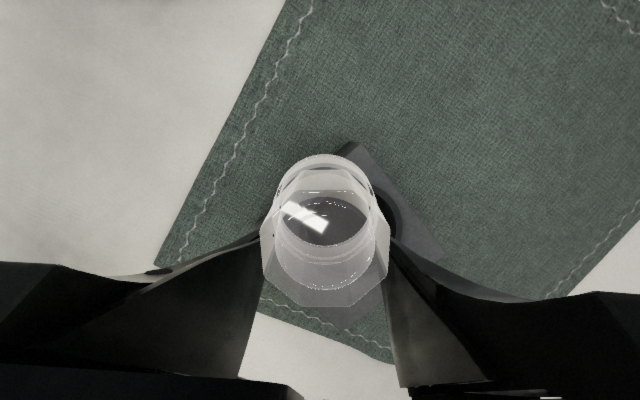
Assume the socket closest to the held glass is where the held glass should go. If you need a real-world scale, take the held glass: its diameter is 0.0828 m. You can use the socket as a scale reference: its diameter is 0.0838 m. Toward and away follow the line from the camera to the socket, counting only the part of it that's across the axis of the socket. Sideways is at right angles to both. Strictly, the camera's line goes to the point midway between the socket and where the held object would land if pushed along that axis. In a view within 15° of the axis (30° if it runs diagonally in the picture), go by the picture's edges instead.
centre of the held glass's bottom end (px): (324, 203)
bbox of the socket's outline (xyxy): [306, 188, 396, 273]
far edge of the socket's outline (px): (367, 269)
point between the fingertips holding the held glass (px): (325, 230)
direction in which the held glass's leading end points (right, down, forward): [0.02, -0.26, 0.97]
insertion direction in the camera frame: [-0.07, -0.26, 0.96]
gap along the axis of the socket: 4.9 mm
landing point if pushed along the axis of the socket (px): (324, 201)

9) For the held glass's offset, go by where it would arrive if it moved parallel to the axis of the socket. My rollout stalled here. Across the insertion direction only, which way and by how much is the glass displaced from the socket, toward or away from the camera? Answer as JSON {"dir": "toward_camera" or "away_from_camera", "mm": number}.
{"dir": "toward_camera", "mm": 38.2}

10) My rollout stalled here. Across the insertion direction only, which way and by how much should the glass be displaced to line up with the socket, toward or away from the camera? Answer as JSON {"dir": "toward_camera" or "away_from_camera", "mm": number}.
{"dir": "away_from_camera", "mm": 38.2}

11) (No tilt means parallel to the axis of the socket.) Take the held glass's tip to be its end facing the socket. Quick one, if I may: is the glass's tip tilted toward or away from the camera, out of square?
Away

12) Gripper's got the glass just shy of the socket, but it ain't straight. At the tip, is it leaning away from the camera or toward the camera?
Away

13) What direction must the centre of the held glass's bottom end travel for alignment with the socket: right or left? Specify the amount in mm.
right, 11.0 mm

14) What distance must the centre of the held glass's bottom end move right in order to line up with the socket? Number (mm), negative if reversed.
+11.0

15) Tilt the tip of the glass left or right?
Left

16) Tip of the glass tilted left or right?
Right
